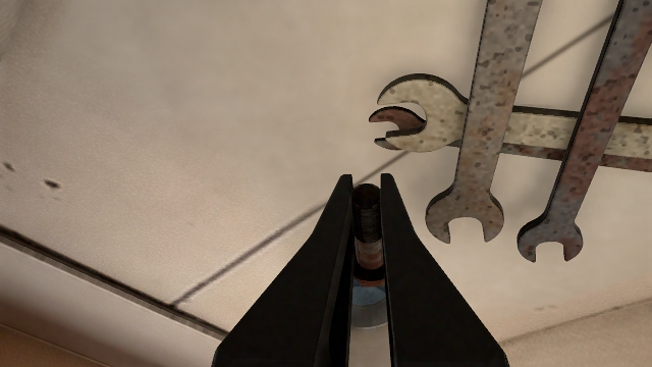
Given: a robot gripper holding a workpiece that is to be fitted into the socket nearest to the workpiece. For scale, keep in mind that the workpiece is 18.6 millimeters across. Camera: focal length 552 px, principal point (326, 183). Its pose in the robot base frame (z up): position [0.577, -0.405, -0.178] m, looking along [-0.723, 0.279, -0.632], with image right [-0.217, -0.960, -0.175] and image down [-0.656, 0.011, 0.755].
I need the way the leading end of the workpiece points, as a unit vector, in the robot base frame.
[-0.99, 0.12, -0.02]
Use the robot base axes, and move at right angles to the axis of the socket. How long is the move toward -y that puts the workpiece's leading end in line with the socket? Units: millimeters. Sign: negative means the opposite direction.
-4
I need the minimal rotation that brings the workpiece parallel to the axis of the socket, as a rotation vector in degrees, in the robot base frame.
[0, 1, -1]
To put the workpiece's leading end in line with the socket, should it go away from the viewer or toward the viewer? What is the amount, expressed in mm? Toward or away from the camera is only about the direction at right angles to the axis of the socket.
2 mm away
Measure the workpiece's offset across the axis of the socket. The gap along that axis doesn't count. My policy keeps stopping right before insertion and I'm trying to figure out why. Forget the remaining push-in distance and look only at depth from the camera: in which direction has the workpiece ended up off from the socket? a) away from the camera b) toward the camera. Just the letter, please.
b
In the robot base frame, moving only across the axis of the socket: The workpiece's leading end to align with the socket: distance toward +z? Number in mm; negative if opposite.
-1
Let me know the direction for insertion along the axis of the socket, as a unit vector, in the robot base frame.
[-0.99, 0.13, 0.00]
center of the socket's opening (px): (362, 277)
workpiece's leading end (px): (372, 270)
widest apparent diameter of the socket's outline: 62 px
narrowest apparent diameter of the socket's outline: 53 px
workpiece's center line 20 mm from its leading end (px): (369, 239)
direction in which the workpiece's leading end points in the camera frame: [0.11, 0.64, 0.76]
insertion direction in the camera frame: [0.09, 0.65, 0.75]
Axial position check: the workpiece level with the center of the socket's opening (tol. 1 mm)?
no
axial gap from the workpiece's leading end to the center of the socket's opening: 7 mm
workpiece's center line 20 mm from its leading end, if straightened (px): (370, 238)
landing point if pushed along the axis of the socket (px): (372, 281)
